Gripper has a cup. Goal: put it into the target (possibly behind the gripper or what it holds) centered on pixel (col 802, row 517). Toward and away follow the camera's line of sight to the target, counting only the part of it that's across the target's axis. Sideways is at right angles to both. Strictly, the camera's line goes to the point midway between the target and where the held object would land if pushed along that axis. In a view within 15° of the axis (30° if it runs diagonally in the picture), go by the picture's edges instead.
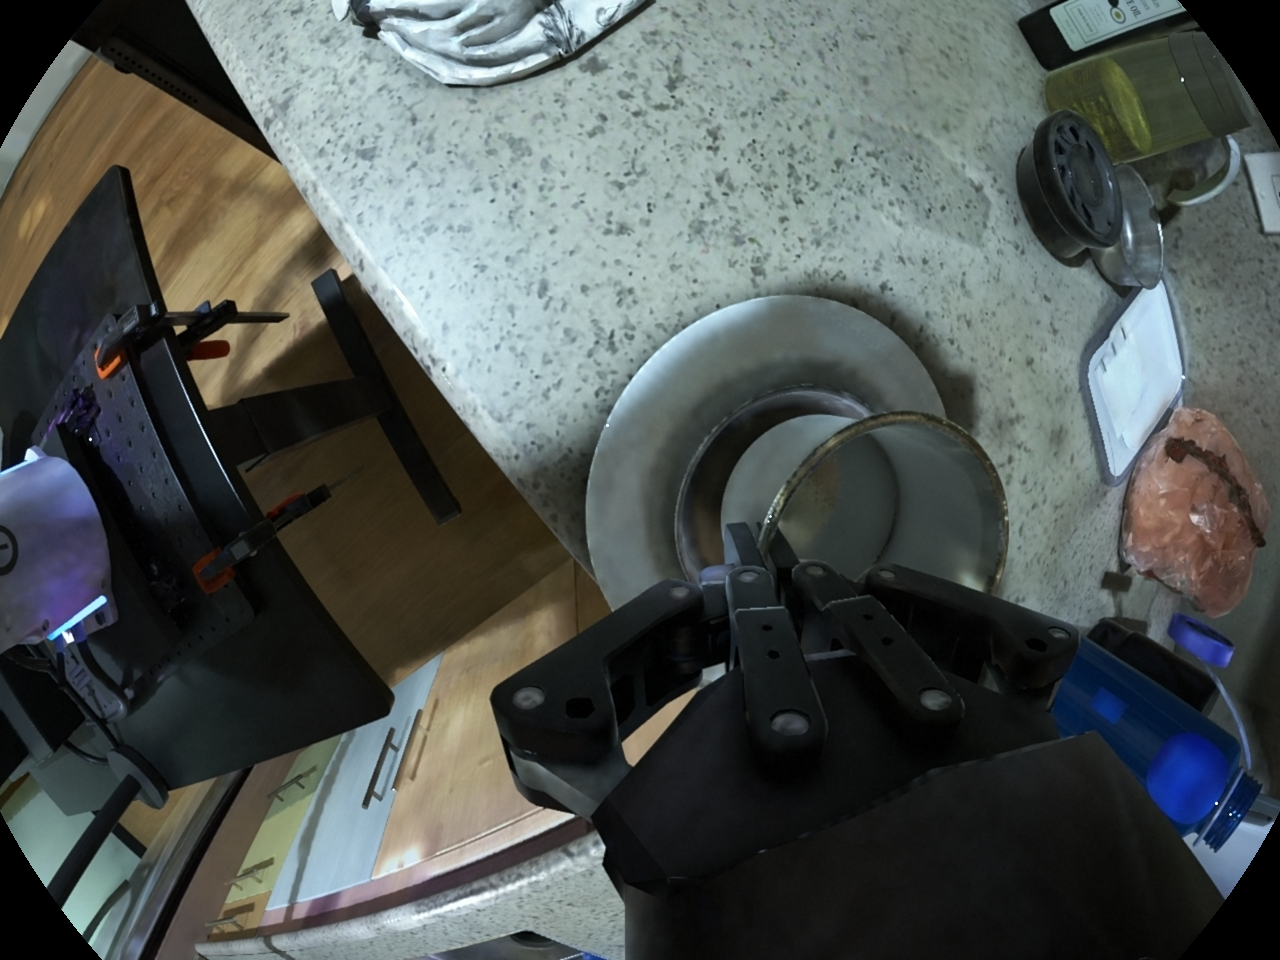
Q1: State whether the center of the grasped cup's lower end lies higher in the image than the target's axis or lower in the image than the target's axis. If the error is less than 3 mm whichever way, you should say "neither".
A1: higher
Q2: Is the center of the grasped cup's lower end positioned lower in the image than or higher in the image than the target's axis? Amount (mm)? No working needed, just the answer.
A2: 5.0 mm higher
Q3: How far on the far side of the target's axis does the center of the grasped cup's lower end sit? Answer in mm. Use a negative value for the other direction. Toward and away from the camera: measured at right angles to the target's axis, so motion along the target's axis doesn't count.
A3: -6.6
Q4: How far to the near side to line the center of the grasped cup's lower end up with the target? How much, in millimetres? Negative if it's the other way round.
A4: -6.6
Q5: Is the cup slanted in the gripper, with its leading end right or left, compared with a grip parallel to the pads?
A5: left
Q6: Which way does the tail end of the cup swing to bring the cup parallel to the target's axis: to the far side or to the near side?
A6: far side
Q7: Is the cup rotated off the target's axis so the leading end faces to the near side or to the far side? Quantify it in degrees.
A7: 8° to the far side
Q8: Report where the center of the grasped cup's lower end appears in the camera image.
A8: (815, 513)
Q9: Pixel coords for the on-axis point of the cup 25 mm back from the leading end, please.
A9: (835, 526)
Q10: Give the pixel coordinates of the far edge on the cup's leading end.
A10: (879, 558)
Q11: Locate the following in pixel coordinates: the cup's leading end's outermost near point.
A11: (738, 460)
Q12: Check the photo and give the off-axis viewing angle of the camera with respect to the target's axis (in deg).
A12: 32
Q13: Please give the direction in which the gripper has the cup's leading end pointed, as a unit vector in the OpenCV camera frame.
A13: [-0.03, -0.16, 0.99]
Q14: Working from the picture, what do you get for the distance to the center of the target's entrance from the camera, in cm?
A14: 25.6 cm
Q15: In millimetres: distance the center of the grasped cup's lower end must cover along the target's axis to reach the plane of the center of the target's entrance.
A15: 17.4 mm
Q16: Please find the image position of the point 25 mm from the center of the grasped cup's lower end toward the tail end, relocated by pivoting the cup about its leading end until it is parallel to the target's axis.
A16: (841, 530)
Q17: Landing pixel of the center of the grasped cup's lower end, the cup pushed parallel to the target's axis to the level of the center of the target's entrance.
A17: (799, 502)
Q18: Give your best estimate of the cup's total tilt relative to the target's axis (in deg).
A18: 8
